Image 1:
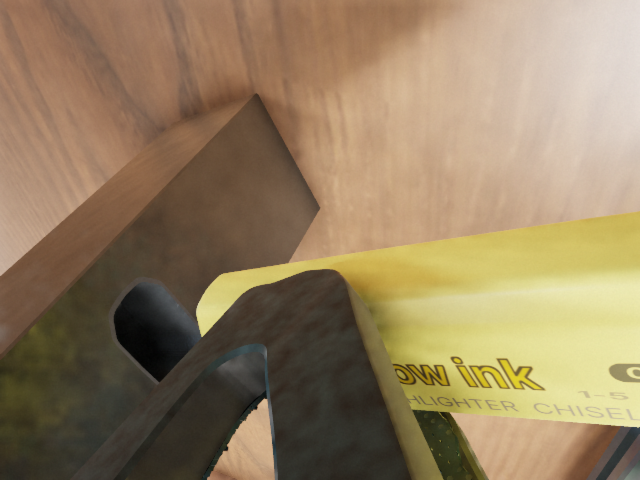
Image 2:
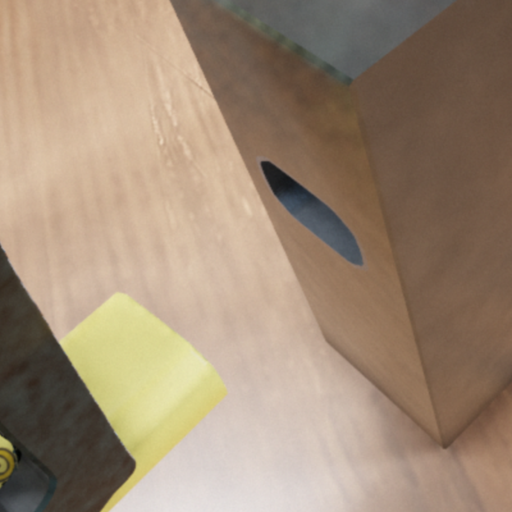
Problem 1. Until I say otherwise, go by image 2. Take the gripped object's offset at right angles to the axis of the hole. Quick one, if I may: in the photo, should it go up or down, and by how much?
Up, 1.7 mm
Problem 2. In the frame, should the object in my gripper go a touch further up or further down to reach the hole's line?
up
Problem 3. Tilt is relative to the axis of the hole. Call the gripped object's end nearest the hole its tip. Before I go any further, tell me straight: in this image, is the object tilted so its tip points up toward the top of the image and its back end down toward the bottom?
Yes
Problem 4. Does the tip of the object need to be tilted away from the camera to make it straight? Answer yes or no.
no
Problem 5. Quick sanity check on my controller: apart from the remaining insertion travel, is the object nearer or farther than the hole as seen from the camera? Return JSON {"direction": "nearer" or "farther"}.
{"direction": "nearer"}
